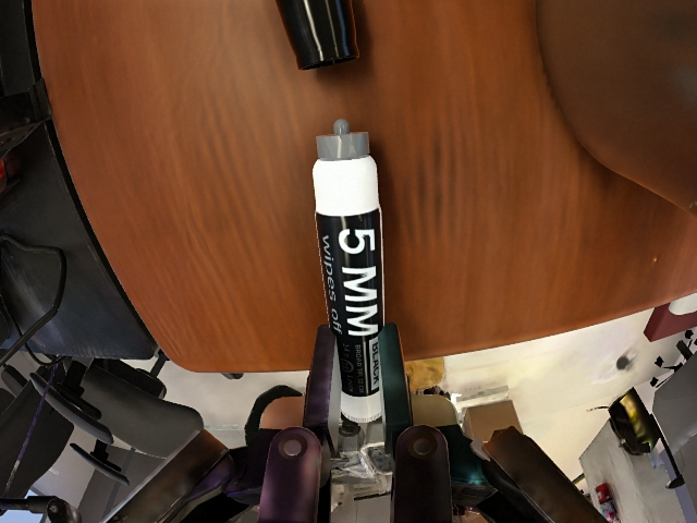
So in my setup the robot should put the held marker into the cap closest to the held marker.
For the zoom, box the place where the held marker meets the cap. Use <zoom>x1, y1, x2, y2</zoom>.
<zoom>130, 0, 450, 320</zoom>
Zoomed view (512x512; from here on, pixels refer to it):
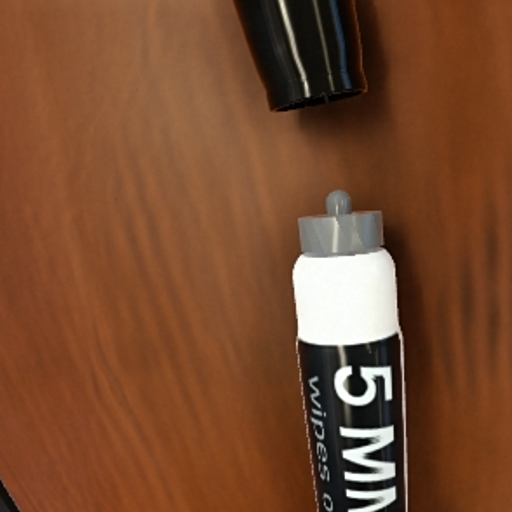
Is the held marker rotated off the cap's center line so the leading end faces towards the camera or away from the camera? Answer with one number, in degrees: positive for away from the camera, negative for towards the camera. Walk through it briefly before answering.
If it were straight, the held marker would be seen about 95° from end-on
It's seen about 90° from end-on
Its rear end leans 95 - 90 = 5° towards the camera, so its leading end points away from the camera
=> 5
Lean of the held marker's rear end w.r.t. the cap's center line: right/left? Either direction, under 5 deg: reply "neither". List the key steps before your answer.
Leading end at (337, 190)
50 mm back along its center line: (360, 470)
If it were straight, that would be at (394, 452)
The difference has a component of 36.9 px left
At about 5.26 px/mm, that's 36.9 / 5.26 = 7.0 mm
Its rear end leans asin(7.0 / 50) = 8° that way, so its leading end points right
=> left
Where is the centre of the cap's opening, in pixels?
(318, 100)
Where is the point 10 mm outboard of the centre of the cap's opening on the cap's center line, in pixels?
(333, 160)
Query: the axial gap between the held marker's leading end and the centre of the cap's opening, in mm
14.7 mm
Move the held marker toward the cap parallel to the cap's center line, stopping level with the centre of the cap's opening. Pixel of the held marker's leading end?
(316, 100)
